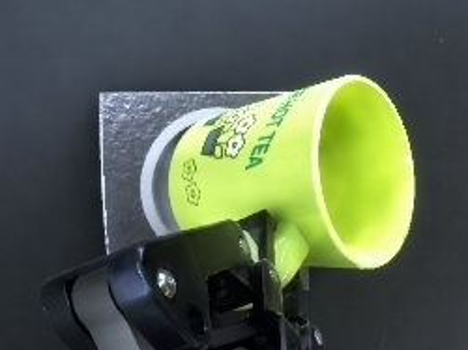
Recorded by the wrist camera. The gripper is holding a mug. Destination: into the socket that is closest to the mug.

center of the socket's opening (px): [220, 186]
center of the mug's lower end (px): [227, 187]
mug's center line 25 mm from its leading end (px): [258, 184]
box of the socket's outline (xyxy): [152, 118, 284, 253]
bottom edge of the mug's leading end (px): [221, 259]
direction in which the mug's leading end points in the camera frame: [-0.73, 0.22, 0.65]

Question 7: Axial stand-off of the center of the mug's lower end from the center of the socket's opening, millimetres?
Can't tell exactly at this size: roughly 7 to 35 mm. A closer look would help.
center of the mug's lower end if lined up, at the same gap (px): [229, 188]
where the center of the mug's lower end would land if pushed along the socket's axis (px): [219, 185]

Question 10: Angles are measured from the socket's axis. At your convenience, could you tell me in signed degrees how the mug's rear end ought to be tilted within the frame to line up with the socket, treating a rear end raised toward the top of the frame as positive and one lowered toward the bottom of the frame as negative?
-12.7°

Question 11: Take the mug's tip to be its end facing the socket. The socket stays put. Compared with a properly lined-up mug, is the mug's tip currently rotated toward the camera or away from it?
The tip is rotated 23.4° toward the camera.
